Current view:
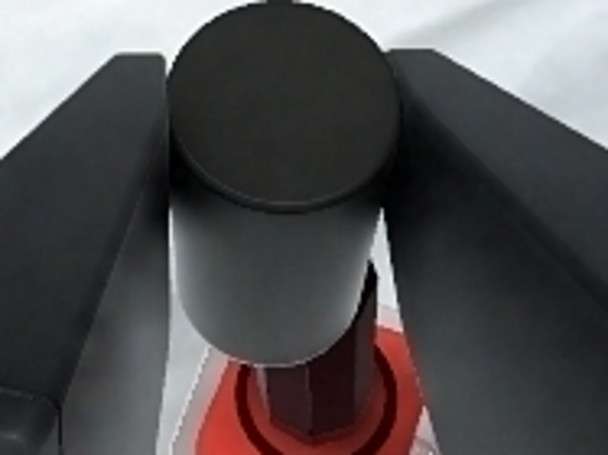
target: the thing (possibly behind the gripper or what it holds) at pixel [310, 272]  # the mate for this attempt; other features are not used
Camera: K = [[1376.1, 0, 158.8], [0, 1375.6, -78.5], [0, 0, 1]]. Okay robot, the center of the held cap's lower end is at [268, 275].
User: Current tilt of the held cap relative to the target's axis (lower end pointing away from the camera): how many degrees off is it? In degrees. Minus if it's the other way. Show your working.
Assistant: Lower end at [268, 275]
30 mm back along its center line: [280, 127]
If it were straight, that would be at [251, 101]
The difference has a component of 26.4 px closer to the camera
At about 11.78 px/mm, that's 26.4 / 11.78 = 2.2 mm
Its top leans asin(2.2 / 30) = 4° that way, so its lower end points farther from the camera
Answer: 4
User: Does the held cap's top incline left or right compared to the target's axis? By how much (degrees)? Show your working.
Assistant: Lower end at [268, 275]
30 mm back along its center line: [280, 127]
If it were straight, that would be at [251, 101]
The difference has a component of 26.9 px right
At about 13.65 px/mm, that's 26.9 / 13.65 = 2.0 mm
Its top leans asin(2.0 / 30) = 4° that way, so its lower end points left
Answer: 4 degrees right
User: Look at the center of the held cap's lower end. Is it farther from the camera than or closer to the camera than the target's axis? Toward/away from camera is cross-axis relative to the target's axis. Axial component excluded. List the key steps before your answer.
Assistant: Lower end at [268, 275], target at [310, 272]
Gap along the axis ≈ 6.2 mm
Pushed straight on, it lands at [270, 303]
Its miss has a component of 29.2 px closer to the camera
Scale that way ≈ 9.97 px/mm
Offset = 29.2 / 9.97 = 2.9 mm
Answer: Closer
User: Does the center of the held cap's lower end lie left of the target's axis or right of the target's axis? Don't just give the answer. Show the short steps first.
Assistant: Lower end at [268, 275], target at [310, 272]
Gap along the axis ≈ 6.2 mm
Pushed straight on, it lands at [270, 303]
Its miss has a component of 41.9 px left
Scale that way ≈ 10.58 px/mm
Offset = 41.9 / 10.58 = 4.0 mm
Answer: Left
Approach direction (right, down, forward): [0.10, 0.63, 0.77]
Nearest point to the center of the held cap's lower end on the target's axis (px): [309, 243]
